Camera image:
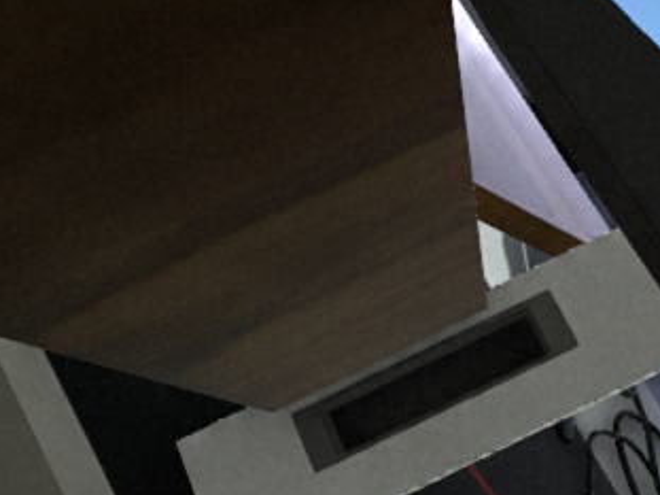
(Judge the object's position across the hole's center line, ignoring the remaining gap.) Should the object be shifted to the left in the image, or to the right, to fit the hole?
It should be shifted to the right.

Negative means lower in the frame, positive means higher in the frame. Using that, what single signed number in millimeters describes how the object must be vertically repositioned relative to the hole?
-10.0 mm
